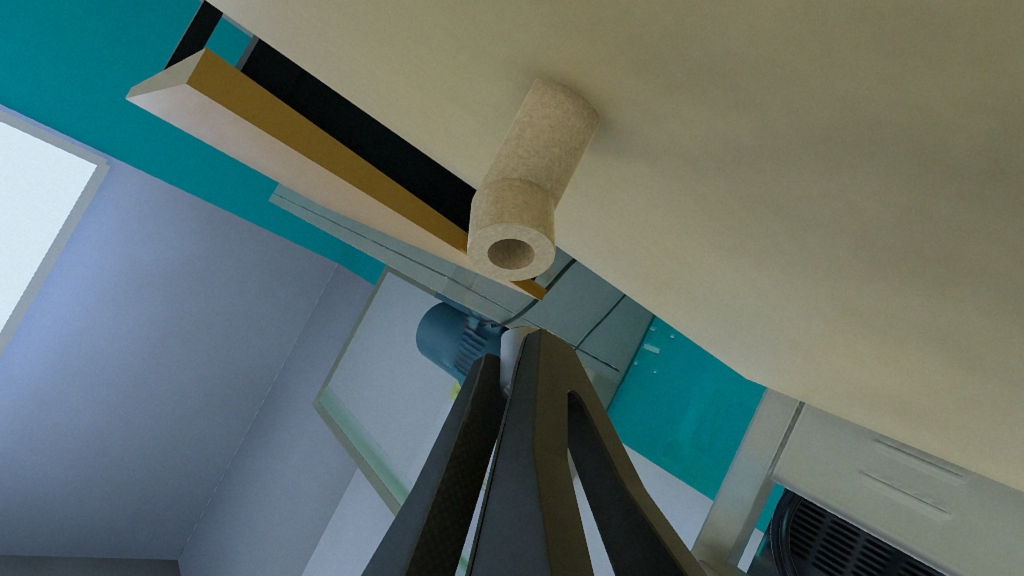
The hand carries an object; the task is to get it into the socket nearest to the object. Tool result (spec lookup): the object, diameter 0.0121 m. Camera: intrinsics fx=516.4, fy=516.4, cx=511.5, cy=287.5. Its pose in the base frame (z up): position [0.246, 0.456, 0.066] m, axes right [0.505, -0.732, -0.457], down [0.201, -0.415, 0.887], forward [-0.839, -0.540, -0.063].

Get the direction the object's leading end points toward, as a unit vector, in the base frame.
[-0.65, 0.01, -0.76]

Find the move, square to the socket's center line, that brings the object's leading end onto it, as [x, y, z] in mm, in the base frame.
[-2.9, 2.1, 2.4]

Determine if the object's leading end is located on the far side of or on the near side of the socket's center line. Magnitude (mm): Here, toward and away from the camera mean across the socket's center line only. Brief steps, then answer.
Leading end at (525, 336), socket at (511, 254)
Gap along the axis ≈ 26.9 mm
Pushed straight in, it lands at (526, 251)
Its miss has a component of 3.1 px to the near side
Scale that way ≈ 2.35 px/mm
Offset = 3.1 / 2.35 = 1.3 mm
Answer: 1.3 mm to the near side

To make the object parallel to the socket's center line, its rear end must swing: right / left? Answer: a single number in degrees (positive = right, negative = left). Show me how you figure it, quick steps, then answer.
Leading end at (525, 336)
10 mm back along its center line: (525, 374)
If it were straight, that would be at (525, 374)
The difference has a component of 0.3 px right
At about 4.33 px/mm, that's 0.3 / 4.33 = 0.1 mm
Its rear end leans asin(0.1 / 10) = 1° that way, so its leading end points left
Answer: -1

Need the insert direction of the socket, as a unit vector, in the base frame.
[-0.65, 0.00, -0.76]
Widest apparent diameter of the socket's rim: 48 px
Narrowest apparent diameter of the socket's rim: 31 px
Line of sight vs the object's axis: 60°
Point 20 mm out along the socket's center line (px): (509, 315)
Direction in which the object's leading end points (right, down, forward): [0.01, -0.81, 0.58]
